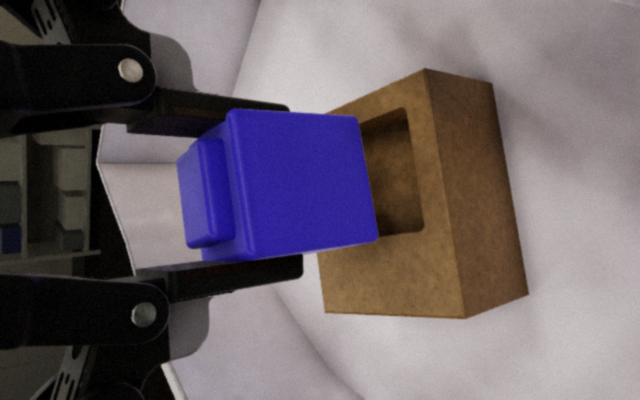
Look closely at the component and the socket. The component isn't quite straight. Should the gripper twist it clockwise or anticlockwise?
clockwise
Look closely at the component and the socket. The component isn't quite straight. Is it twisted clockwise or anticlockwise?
anticlockwise
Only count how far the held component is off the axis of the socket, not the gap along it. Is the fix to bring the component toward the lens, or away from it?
Toward the lens, 4.1 mm.
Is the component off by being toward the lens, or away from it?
Away from the lens, 4.1 mm.
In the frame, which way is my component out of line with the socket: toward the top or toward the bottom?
bottom
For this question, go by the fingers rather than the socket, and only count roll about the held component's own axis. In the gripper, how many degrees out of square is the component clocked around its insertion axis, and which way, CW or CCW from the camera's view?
7° CCW
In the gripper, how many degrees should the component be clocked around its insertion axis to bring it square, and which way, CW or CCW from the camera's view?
7° CW
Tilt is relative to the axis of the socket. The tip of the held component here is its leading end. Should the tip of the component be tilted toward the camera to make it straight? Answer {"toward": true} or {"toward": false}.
{"toward": false}
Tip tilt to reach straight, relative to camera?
6° away from the camera.
